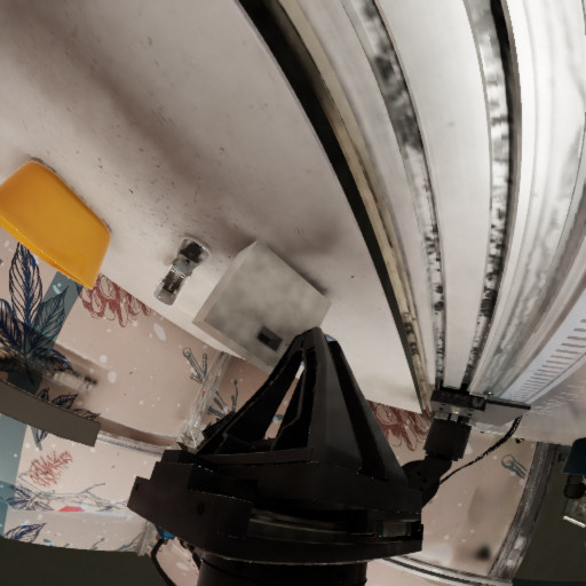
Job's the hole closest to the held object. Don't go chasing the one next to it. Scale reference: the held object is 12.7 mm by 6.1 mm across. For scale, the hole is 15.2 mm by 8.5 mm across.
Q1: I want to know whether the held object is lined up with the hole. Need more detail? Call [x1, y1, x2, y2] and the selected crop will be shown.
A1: [240, 280, 370, 410]
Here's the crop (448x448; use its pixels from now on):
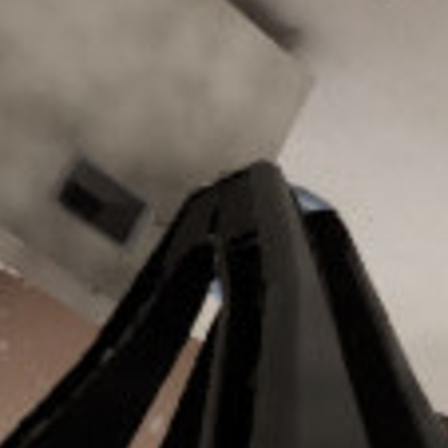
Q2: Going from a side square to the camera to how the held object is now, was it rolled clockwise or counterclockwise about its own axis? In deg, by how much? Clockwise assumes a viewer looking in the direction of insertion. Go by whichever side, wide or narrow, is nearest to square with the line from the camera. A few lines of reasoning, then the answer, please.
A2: Across its leading end, its midline runs from [180, 242] to [191, 208]
Square to the camera, that would run from [187, 243] to [184, 206]
So it's rolled about 29° clockwise
Final answer: clockwise, 29 degrees
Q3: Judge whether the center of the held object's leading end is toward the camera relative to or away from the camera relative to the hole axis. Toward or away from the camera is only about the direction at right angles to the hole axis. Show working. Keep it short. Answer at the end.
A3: Leading end at [186, 225], hole at [102, 202]
Gap along the axis ≈ 14.4 mm
Pushed straight in, it lands at [141, 222]
Its miss has a component of 40.3 px away from the camera
Scale that way ≈ 5.13 px/mm
Offset = 40.3 / 5.13 = 7.9 mm
Final answer: away
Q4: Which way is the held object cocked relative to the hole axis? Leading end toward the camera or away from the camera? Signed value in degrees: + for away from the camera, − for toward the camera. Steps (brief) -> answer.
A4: If it were straight, the held object would be seen about 32° from end-on
It's seen about 40° from end-on
Its rear end leans 40 - 32 = 8° away from the camera, so its leading end points toward the camera
Final answer: -8
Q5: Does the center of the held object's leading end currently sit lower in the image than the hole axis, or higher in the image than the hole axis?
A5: lower
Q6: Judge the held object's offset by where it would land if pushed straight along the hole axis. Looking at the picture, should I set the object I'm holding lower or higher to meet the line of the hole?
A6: higher
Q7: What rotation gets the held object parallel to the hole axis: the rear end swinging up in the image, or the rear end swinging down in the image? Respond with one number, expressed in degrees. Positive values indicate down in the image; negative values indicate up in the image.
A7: 6
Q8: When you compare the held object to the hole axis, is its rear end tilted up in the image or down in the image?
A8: up
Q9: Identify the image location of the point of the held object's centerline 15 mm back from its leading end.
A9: [250, 218]
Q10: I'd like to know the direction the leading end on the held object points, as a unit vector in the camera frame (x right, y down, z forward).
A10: [-0.64, 0.20, 0.74]
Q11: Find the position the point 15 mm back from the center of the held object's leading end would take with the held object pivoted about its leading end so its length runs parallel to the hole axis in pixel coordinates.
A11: [240, 228]
